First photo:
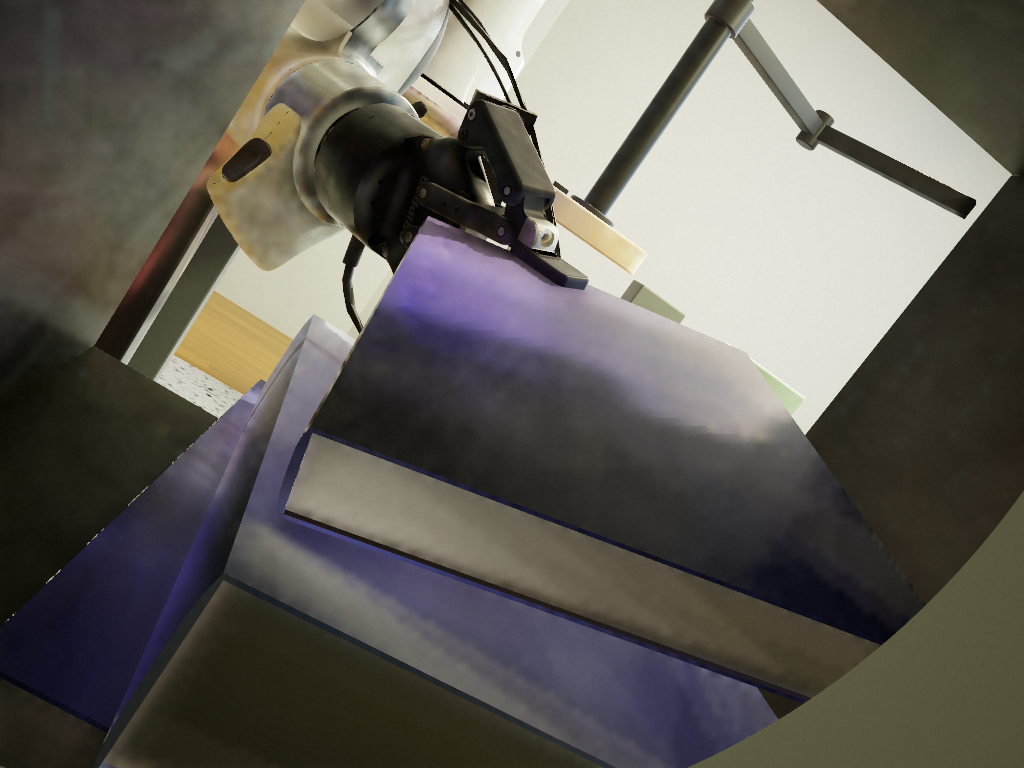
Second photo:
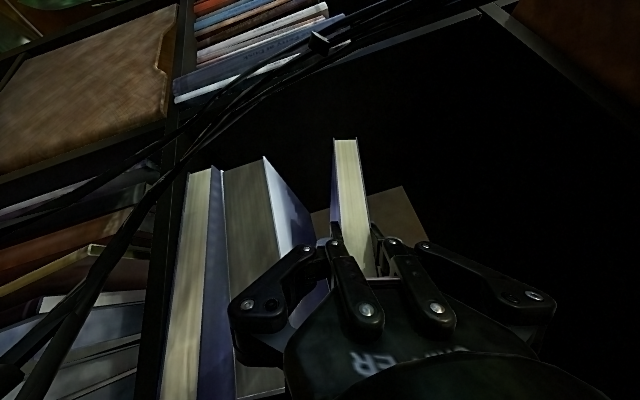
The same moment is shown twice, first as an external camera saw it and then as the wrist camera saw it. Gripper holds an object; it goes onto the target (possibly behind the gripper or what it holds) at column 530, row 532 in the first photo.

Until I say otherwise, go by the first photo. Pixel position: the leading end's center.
x=584, y=428
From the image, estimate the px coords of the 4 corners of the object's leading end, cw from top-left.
x=409, y=262, x=720, y=390, x=921, y=748, x=275, y=515
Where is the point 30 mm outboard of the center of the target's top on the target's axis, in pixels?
x=579, y=467
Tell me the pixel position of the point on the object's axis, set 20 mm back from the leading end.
x=608, y=382
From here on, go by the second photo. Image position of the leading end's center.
x=334, y=246
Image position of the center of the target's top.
x=308, y=254
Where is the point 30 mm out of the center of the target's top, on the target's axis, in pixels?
x=328, y=248
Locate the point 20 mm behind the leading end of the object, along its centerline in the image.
x=348, y=245
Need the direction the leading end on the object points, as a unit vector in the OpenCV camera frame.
[-1.00, 0.03, 0.02]
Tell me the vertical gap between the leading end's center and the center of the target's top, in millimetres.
40.0 mm
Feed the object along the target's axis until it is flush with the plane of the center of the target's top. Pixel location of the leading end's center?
x=306, y=254
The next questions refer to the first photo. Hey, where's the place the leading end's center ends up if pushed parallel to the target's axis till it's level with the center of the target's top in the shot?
x=522, y=512
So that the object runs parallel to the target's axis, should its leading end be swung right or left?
left
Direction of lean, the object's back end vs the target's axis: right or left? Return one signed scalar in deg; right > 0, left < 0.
-9
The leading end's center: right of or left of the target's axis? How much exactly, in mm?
left, 6.9 mm
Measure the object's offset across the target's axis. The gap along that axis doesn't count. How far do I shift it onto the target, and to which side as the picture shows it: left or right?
6.9 mm to the right
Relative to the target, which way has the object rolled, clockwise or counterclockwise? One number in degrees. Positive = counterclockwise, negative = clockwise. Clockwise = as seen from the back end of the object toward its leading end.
-6
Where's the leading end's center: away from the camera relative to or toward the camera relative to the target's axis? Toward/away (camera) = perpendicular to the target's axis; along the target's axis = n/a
away
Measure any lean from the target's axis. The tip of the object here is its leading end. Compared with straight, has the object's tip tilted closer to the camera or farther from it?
Farther from the camera.
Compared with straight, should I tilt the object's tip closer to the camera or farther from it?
Closer to the camera.
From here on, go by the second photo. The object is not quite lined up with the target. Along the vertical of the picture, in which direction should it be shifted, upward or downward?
Downward
